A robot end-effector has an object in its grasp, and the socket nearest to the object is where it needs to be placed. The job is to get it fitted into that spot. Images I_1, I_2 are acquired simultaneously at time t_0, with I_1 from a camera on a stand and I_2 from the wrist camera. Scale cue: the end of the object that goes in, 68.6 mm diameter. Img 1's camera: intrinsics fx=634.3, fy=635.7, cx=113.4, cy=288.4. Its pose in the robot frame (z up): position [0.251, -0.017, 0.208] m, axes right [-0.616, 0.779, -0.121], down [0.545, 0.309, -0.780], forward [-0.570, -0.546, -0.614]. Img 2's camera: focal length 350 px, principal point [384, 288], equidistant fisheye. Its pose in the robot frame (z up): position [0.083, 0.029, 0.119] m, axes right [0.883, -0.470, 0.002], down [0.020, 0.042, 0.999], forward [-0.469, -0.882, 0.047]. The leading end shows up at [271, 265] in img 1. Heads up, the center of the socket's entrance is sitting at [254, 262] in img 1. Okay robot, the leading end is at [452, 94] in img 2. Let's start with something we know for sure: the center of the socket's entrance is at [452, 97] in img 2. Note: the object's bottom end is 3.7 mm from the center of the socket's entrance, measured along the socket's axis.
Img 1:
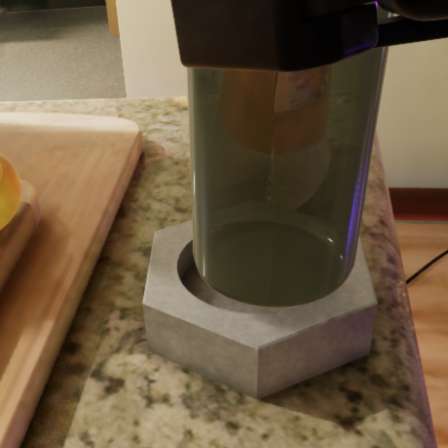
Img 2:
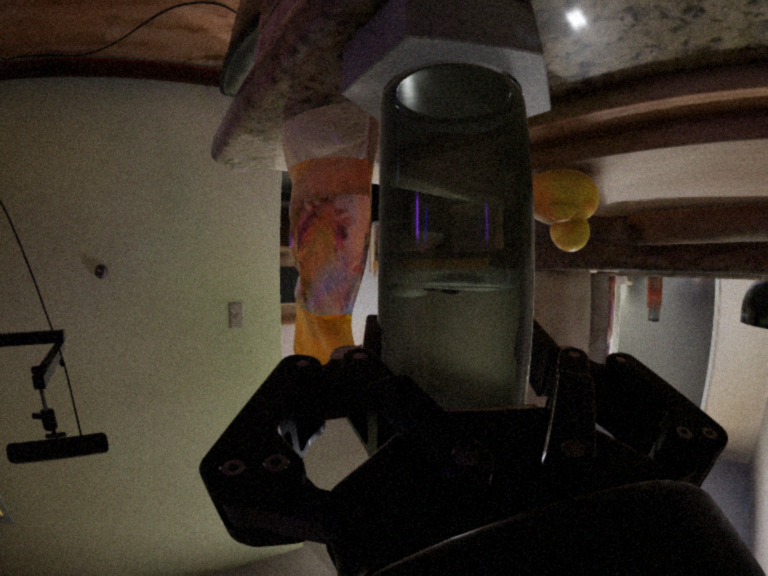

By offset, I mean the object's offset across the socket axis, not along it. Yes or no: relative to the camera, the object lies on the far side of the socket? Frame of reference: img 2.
No
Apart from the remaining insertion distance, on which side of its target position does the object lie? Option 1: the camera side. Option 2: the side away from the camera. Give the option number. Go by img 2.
1
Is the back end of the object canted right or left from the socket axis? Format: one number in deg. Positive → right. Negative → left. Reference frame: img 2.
-1
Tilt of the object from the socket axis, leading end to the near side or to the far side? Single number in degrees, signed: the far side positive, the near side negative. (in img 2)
1
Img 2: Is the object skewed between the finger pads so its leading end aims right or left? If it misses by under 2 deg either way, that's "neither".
neither
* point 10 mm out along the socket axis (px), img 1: [254, 245]
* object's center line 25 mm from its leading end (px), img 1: [274, 217]
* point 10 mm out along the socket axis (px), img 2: [454, 114]
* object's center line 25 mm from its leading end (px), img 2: [454, 140]
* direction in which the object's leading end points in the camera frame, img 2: [0.01, -1.00, -0.04]
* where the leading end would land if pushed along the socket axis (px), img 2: [451, 88]
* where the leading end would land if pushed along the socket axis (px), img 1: [271, 272]
